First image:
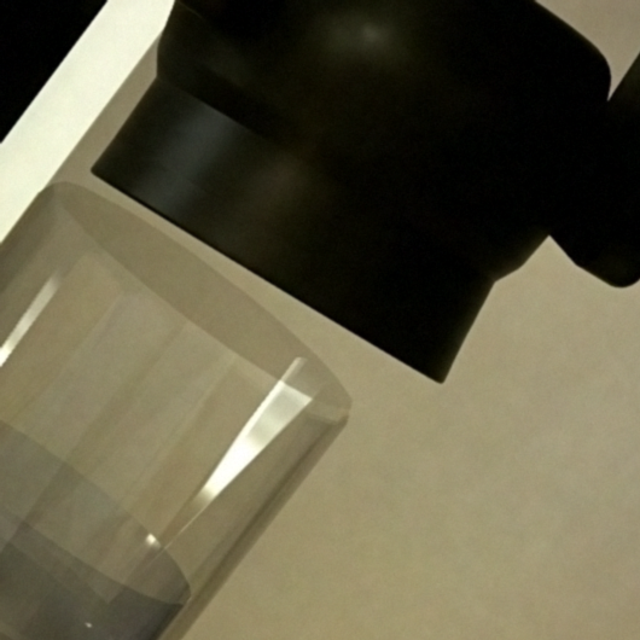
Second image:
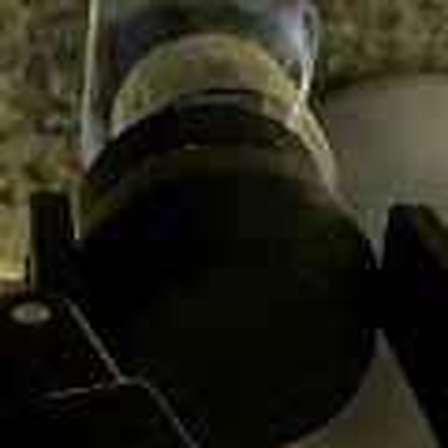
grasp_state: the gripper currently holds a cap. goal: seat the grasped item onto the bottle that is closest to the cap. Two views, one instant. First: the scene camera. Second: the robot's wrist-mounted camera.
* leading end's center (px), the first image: (266, 278)
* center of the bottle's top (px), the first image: (203, 293)
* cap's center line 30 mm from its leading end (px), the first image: (400, 57)
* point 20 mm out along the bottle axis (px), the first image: (308, 156)
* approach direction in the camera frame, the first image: [-0.61, 0.78, 0.12]
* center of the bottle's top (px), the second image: (225, 196)
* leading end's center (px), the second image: (200, 210)
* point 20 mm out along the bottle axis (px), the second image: (238, 242)
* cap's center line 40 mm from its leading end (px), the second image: (233, 355)
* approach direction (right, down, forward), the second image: [0.04, -0.34, 0.94]
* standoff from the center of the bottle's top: 5 mm
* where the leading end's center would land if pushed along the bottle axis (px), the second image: (197, 198)
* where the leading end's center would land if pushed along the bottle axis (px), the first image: (238, 315)
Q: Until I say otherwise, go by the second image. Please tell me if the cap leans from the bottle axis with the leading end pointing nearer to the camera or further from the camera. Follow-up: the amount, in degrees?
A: nearer, 9.6°
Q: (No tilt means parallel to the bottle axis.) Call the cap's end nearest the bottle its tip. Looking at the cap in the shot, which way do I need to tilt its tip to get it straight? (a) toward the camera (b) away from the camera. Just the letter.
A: b
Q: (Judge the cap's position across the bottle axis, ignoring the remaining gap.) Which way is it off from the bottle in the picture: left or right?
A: Left
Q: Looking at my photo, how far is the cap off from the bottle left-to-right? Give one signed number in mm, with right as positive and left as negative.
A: -5 mm
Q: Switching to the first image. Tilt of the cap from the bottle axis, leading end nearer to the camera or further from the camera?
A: nearer
